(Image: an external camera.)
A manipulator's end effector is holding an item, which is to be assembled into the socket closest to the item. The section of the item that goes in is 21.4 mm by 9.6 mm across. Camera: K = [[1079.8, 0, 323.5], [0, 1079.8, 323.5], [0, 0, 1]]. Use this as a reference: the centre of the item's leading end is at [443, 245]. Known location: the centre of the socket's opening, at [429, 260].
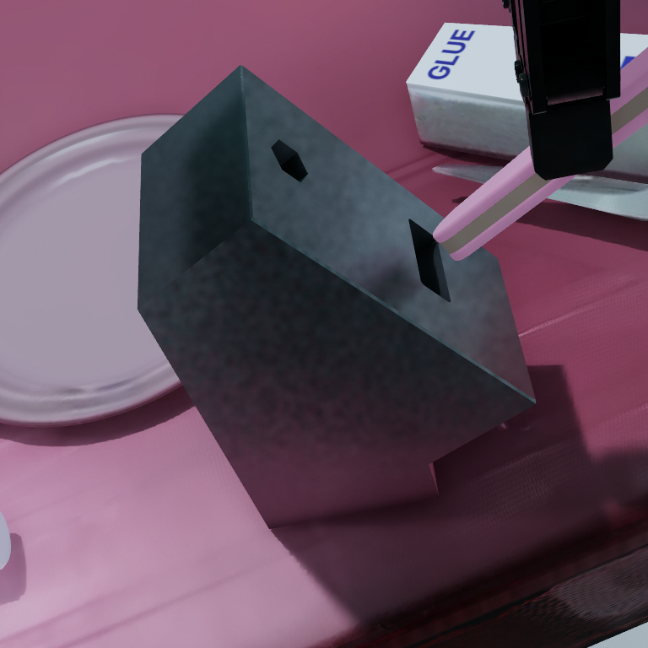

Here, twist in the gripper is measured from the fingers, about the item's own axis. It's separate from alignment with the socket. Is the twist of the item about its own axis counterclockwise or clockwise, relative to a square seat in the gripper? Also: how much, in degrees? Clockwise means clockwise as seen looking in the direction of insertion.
19 deg clockwise

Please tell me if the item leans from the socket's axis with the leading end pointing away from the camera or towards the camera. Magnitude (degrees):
1 deg away

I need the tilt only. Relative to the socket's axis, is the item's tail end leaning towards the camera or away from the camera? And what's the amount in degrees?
1 deg towards

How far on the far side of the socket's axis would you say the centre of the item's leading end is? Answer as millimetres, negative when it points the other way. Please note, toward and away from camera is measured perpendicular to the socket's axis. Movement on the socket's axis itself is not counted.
-0.3

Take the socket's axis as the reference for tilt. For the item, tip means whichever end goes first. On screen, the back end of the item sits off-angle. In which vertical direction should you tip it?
Down

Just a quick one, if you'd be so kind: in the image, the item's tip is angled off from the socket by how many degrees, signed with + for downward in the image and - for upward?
+4°

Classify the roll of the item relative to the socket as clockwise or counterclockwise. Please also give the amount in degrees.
31 deg clockwise
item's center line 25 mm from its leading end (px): [515, 189]
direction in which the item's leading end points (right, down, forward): [-0.67, 0.54, 0.51]
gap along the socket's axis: 5.9 mm
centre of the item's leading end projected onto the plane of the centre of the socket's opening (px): [426, 257]
